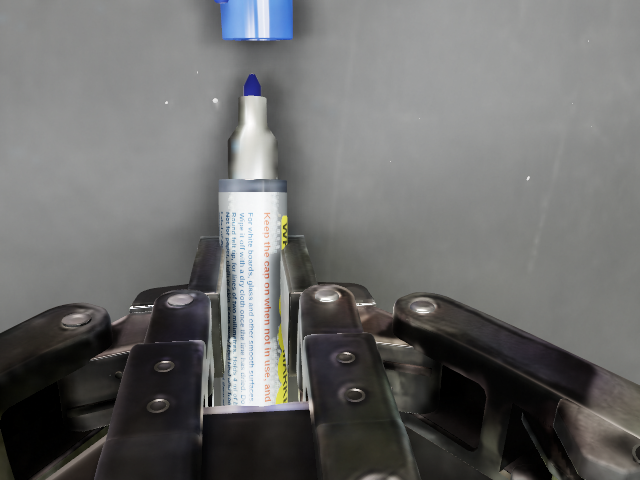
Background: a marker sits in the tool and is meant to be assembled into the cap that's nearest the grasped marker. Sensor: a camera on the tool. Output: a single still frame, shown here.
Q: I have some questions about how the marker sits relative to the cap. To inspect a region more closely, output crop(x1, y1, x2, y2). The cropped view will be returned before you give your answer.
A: crop(140, 30, 340, 230)
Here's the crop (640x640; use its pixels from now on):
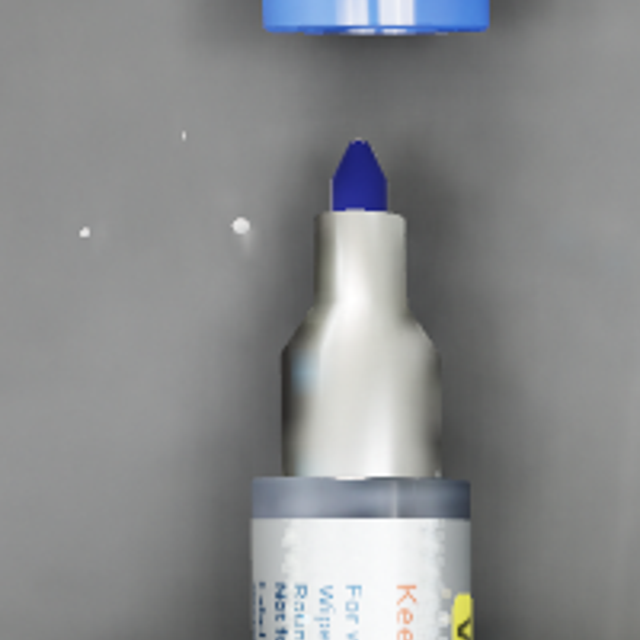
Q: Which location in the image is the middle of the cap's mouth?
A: (377, 31)
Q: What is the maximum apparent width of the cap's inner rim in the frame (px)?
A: 167 px
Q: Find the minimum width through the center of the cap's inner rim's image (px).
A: 4 px
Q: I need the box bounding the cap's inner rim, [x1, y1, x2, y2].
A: [293, 29, 460, 33]
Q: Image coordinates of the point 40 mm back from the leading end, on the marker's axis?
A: (362, 633)
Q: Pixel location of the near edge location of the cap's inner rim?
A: (377, 29)
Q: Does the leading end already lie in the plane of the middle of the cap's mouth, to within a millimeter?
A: no
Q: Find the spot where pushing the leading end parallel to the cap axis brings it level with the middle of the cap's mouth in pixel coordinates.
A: (354, 32)
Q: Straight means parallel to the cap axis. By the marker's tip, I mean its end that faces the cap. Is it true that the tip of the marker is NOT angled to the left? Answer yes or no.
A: yes
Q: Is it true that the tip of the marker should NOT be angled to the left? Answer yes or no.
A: no
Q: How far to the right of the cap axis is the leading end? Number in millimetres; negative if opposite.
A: -1.8
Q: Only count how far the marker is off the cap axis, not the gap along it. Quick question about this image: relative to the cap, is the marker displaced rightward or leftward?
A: It's displaced leftward.
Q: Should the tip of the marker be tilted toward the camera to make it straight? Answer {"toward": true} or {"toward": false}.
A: {"toward": true}
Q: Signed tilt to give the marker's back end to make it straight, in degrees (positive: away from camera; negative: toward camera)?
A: +14°
